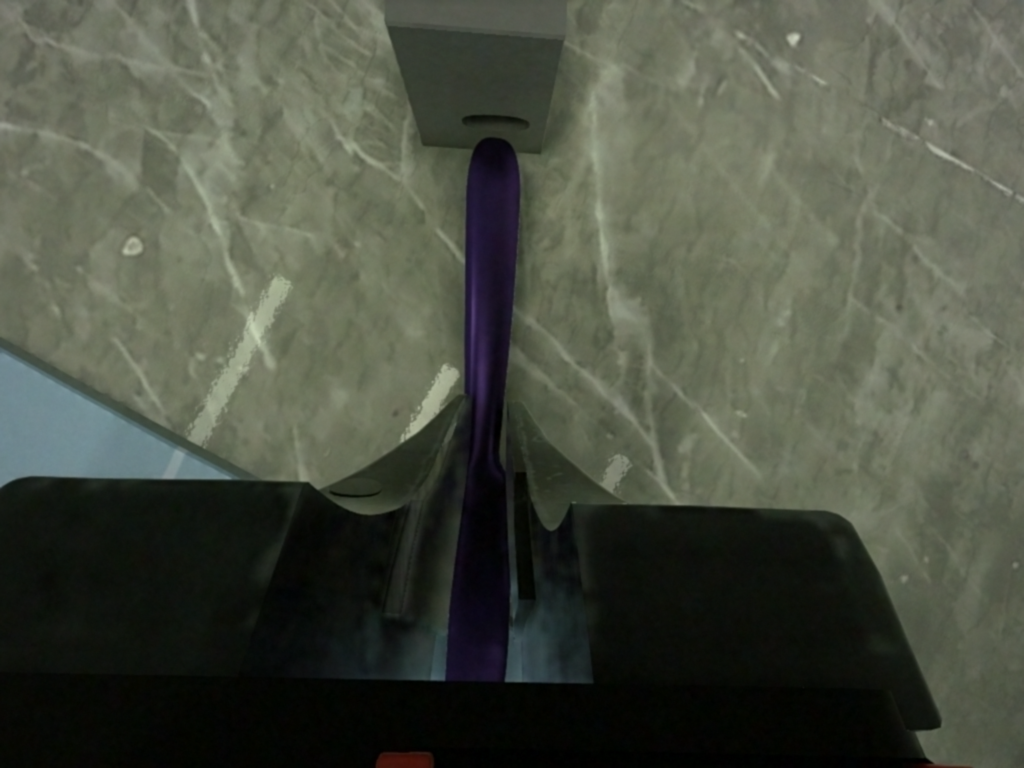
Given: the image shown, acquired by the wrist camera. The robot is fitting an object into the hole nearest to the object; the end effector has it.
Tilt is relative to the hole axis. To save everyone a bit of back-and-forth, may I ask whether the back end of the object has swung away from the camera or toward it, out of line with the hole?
Toward

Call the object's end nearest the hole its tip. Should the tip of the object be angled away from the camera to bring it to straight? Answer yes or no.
no

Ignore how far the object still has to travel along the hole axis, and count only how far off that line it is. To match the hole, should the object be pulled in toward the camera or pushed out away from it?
Pushed out

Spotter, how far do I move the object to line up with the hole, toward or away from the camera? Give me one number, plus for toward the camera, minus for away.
-4.5 mm

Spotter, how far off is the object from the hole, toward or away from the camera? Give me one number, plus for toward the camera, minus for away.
+4.5 mm
